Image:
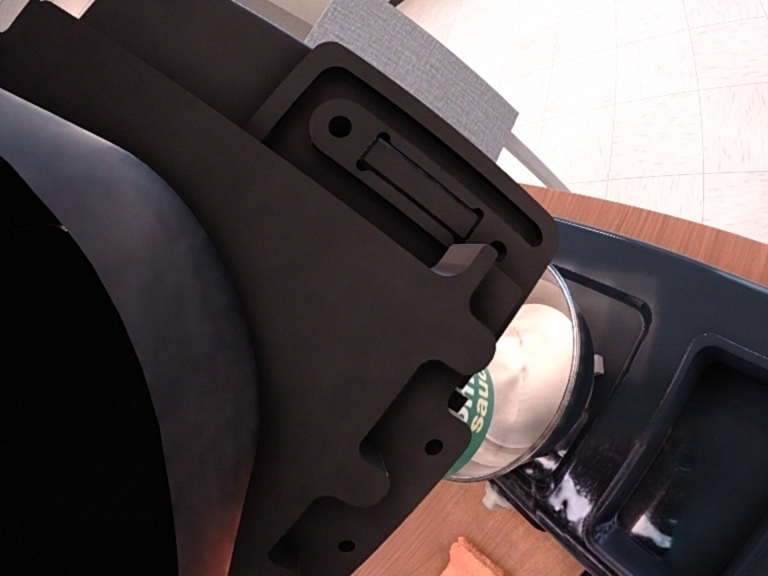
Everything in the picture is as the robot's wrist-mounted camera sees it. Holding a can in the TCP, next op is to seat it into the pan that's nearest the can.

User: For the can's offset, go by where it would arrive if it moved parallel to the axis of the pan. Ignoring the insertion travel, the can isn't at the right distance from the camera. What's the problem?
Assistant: It's too close to the camera.

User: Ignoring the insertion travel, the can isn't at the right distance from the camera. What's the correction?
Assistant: Move it farther from the camera.

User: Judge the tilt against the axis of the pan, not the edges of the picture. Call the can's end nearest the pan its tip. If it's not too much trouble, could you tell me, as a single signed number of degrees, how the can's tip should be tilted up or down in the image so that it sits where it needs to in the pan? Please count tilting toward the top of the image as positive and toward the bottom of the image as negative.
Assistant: +11°

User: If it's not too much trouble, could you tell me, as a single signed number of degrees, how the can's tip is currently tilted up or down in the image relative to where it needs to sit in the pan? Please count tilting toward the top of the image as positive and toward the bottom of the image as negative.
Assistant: -11°

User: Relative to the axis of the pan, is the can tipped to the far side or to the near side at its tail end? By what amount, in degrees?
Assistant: Near side, 1°
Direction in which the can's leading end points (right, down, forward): [0.70, 0.50, 0.50]
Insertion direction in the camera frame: [0.78, 0.33, 0.53]
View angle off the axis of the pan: 43°
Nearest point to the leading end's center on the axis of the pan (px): (445, 349)
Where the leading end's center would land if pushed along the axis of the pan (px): (453, 417)
